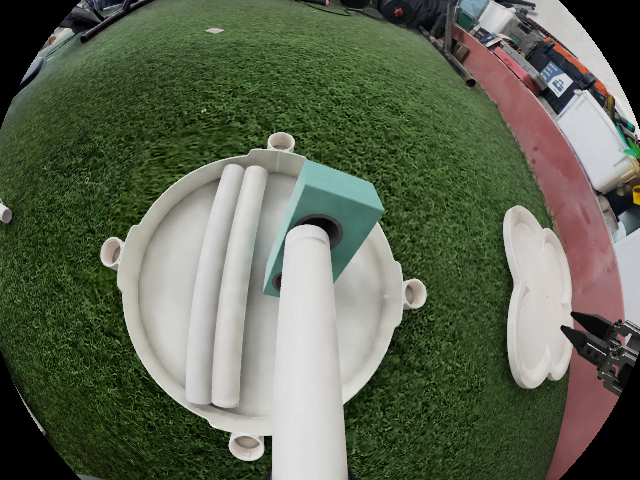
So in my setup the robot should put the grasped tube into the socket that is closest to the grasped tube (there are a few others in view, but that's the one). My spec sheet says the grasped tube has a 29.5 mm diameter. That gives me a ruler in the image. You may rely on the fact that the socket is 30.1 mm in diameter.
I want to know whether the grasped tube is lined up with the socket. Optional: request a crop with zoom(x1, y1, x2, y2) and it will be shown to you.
zoom(180, 200, 430, 450)
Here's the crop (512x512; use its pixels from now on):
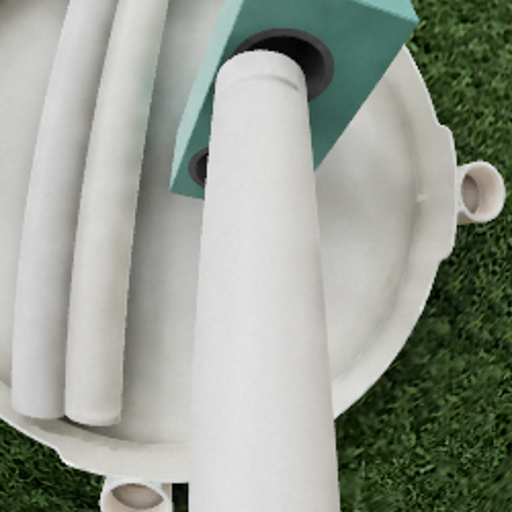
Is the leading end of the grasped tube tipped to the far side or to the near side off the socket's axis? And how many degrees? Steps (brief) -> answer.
If it were straight, the grasped tube would be seen about 43° from end-on
It's seen about 43° from end-on
Its tail end leans 43 - 43 = 0°
Answer: 0 deg
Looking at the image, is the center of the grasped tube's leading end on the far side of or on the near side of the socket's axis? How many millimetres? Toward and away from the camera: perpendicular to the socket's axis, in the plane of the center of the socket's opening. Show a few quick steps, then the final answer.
Leading end at (260, 84), socket at (281, 71)
Gap along the axis ≈ 7.0 mm
Pushed straight in, it lands at (260, 70)
Its miss has a component of 1.1 px to the near side
Scale that way ≈ 2.2 px/mm
Offset = 1.1 / 2.2 = 0.5 mm
Answer: near side, 0.5 mm
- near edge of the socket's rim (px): (281, 35)
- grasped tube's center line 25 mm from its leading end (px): (260, 142)
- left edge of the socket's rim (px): (237, 72)
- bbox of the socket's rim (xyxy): [237, 36, 325, 102]
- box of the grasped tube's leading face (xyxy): [216, 49, 305, 115]
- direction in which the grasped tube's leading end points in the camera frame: [-0.03, -0.67, 0.74]
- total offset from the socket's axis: 7.2 mm
